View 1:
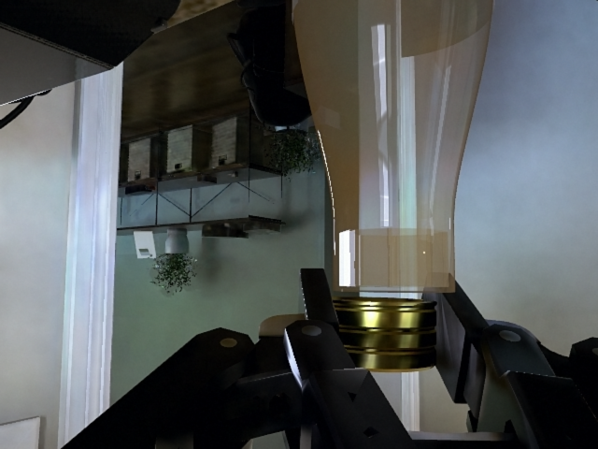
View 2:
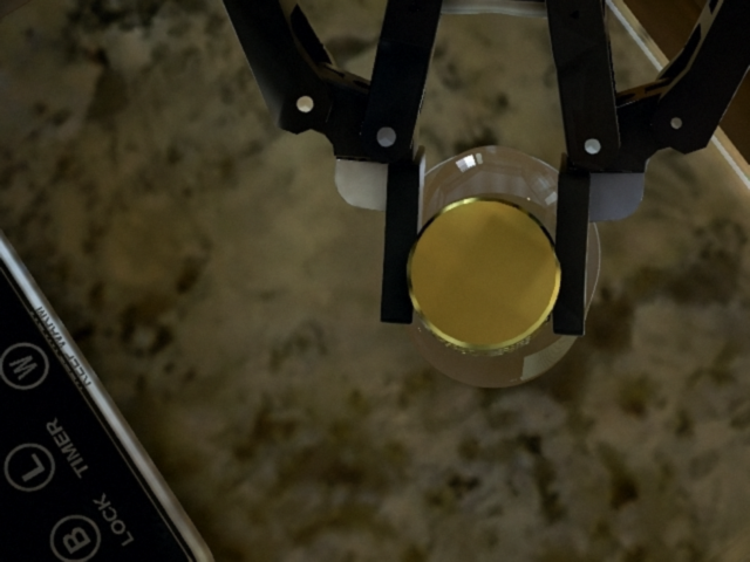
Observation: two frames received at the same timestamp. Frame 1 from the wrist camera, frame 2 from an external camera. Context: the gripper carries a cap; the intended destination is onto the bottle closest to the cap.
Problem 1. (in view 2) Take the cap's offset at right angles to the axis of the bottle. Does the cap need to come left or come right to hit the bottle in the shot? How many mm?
Right, 1.9 mm

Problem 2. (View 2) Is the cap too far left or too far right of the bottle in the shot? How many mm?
Left, 1.9 mm

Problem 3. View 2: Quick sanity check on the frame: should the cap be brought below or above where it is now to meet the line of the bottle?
Above

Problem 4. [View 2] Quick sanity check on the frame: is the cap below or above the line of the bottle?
Below
